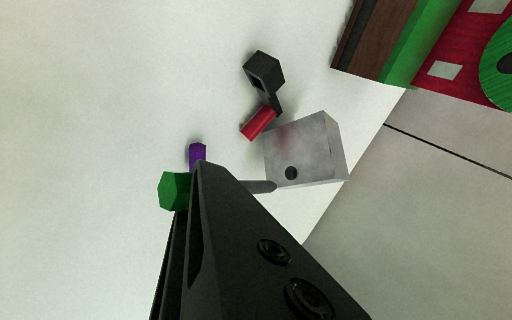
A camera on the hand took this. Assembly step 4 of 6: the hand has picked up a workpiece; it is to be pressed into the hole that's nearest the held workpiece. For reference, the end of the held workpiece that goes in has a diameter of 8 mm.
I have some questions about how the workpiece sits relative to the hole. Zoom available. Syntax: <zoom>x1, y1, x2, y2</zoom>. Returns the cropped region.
<zoom>230, 140, 330, 240</zoom>
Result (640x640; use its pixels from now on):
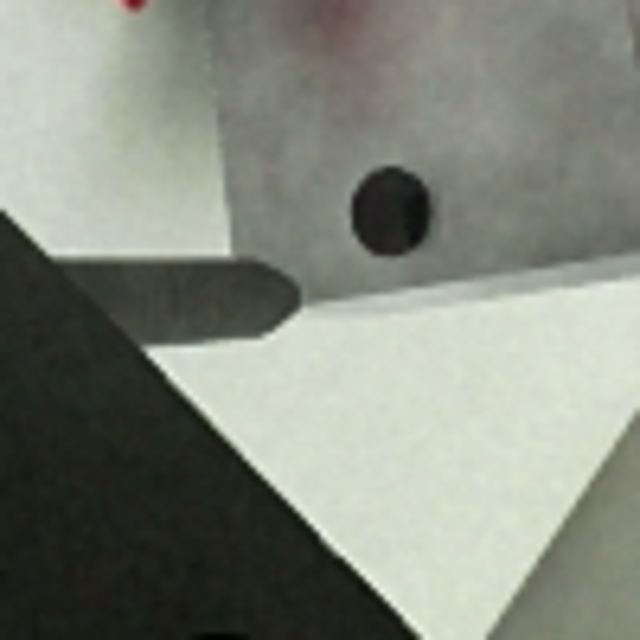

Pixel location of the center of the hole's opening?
(390, 212)

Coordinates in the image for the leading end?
(284, 298)

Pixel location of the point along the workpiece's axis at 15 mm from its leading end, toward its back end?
(193, 301)

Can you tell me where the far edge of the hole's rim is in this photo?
(350, 210)

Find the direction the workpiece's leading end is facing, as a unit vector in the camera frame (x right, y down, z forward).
[0.64, 0.08, 0.77]

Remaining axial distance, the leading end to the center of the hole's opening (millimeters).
25.8 mm

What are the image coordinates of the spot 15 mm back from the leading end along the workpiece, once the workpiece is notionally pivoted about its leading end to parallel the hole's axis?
(193, 296)

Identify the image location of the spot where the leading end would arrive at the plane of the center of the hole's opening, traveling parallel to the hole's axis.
(406, 299)

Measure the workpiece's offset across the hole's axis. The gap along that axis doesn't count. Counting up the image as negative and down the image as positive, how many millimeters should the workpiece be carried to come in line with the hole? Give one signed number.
-10.2 mm

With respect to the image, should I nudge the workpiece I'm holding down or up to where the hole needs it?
up

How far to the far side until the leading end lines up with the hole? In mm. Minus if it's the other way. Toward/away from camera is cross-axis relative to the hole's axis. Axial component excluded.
+2.7
